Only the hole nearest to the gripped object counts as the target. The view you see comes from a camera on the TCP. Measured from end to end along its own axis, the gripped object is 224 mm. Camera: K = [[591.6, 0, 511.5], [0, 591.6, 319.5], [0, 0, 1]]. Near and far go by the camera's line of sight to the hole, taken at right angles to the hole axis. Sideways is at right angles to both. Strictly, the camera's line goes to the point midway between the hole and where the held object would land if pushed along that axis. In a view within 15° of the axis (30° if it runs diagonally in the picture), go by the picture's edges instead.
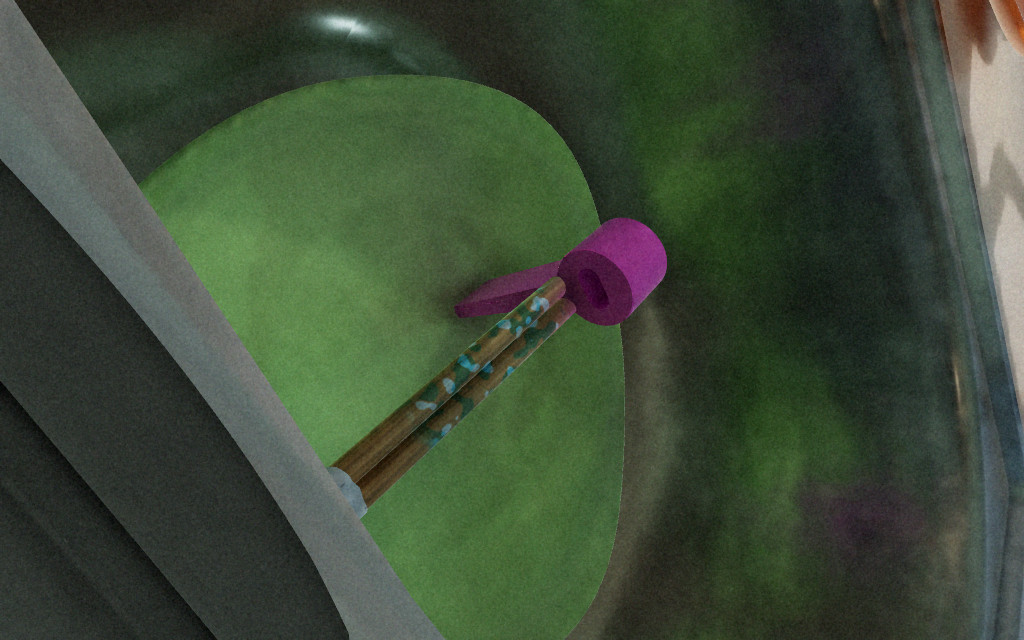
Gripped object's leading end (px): (564, 294)
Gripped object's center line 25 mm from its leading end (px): (518, 335)
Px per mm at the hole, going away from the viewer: 2.3
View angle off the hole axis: 44°
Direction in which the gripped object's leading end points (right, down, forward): [0.60, -0.51, 0.62]
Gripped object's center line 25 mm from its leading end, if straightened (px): (518, 336)
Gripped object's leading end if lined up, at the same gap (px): (581, 300)
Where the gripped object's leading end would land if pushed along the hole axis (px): (577, 282)

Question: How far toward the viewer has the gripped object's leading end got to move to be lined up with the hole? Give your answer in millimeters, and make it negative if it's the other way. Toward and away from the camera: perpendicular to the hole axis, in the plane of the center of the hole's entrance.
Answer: 3.3

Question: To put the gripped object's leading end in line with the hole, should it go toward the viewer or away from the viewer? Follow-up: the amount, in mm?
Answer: Toward, 3.3 mm

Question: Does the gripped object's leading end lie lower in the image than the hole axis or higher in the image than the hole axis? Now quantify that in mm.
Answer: Higher, 5.1 mm

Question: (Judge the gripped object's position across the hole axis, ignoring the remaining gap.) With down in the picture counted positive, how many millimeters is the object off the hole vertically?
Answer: -5.1 mm
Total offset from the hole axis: 6.1 mm
